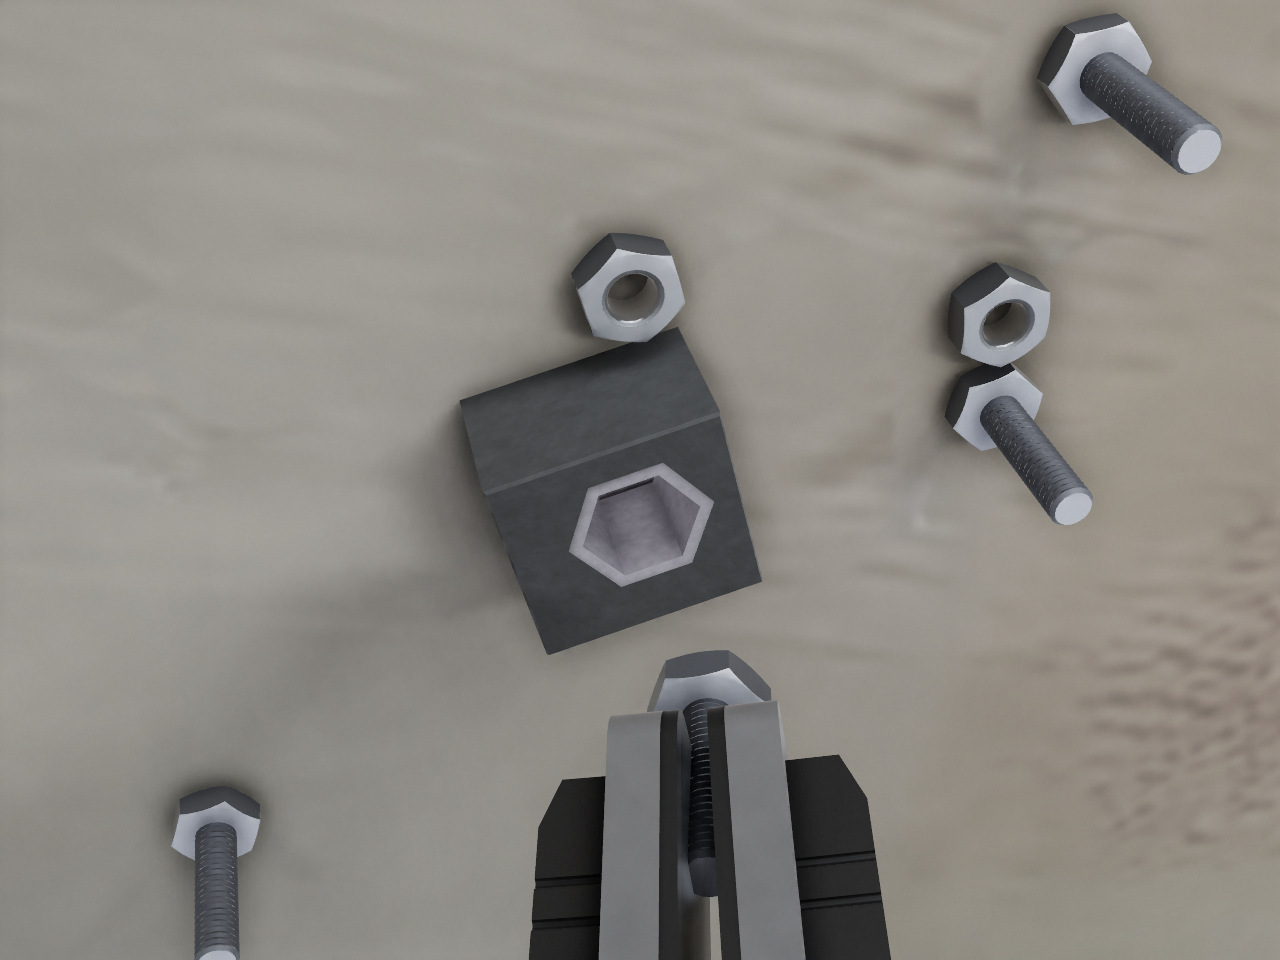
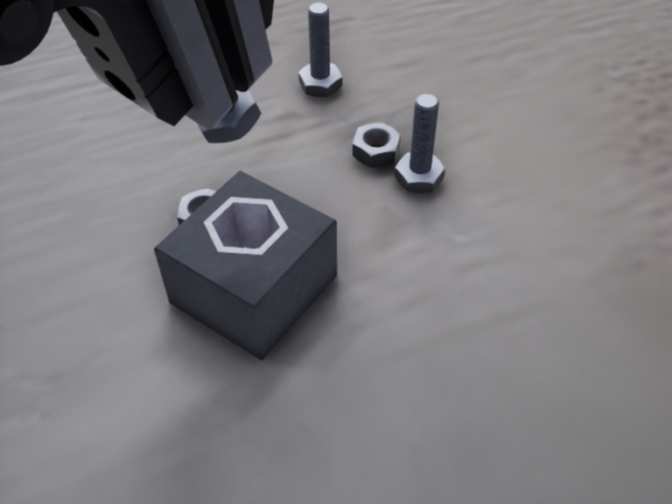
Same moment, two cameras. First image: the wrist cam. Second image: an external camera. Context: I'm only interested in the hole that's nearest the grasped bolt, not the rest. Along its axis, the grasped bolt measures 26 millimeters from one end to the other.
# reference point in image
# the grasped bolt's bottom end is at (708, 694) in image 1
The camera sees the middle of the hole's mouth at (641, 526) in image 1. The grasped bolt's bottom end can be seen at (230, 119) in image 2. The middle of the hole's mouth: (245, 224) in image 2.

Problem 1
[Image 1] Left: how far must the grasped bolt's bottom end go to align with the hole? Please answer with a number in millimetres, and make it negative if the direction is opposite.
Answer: +0.3
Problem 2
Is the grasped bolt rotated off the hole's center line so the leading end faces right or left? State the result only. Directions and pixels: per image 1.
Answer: right
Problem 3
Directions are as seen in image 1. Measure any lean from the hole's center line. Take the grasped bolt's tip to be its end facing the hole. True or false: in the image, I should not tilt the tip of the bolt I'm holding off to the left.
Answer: False
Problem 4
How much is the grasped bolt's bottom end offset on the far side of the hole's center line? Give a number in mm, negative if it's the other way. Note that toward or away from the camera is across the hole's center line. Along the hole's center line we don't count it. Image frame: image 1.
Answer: -0.3
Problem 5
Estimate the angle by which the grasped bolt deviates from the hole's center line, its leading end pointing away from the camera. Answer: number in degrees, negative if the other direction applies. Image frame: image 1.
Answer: +11
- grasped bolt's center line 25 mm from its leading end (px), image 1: (708, 865)
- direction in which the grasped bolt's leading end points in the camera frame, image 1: [0.04, -0.50, 0.86]
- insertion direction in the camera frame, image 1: [-0.23, -0.58, 0.78]
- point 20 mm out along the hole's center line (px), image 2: (236, 159)
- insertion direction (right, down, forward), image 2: [0.01, 0.64, 0.77]
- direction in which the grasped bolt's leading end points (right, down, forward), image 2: [0.28, 0.54, 0.80]
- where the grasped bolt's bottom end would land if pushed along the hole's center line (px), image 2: (245, 223)
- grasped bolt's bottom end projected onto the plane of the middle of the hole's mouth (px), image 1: (642, 524)
